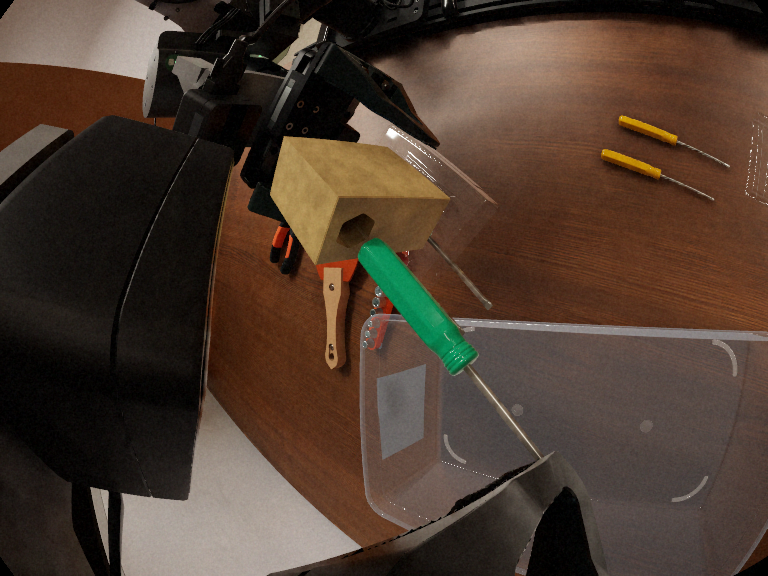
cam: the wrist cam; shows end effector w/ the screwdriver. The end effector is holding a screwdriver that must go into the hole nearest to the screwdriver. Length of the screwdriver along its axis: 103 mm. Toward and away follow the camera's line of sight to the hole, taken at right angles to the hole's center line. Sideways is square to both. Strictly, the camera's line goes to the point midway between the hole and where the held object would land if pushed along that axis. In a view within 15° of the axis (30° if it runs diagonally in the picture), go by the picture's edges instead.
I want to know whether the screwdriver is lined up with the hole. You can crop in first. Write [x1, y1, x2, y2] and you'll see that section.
[300, 180, 450, 330]
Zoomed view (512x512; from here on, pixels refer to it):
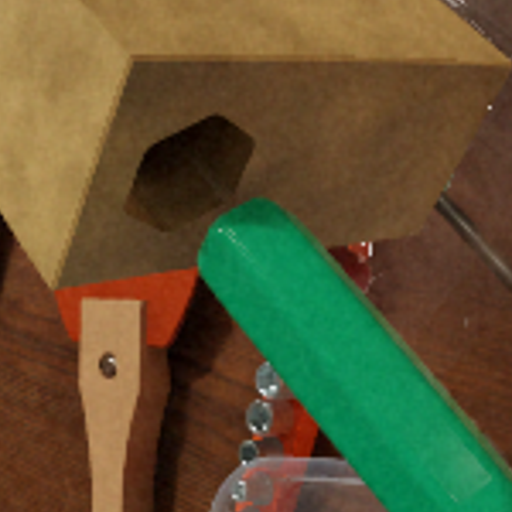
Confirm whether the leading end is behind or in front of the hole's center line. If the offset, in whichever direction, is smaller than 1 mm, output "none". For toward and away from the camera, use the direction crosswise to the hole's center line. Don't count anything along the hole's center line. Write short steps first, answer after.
Leading end at (234, 228), hole at (190, 175)
Gap along the axis ≈ 7.6 mm
Pushed straight in, it lands at (197, 183)
Its miss has a component of 10.2 px away from the viewer
Scale that way ≈ 5.71 px/mm
Offset = 10.2 / 5.71 = 1.8 mm
Answer: behind
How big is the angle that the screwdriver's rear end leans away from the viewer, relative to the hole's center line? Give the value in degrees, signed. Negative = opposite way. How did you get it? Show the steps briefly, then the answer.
If it were straight, the screwdriver would be seen about 56° from end-on
It's seen about 57° from end-on
Its rear end leans 57 - 56 = 1° away from the viewer, so its leading end points toward the viewer
Answer: 1
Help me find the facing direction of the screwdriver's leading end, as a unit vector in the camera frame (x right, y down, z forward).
[-0.56, -0.71, 0.44]
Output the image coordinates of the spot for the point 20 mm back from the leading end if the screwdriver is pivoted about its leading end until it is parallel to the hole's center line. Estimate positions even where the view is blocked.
(347, 365)
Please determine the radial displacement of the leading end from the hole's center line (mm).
1.8
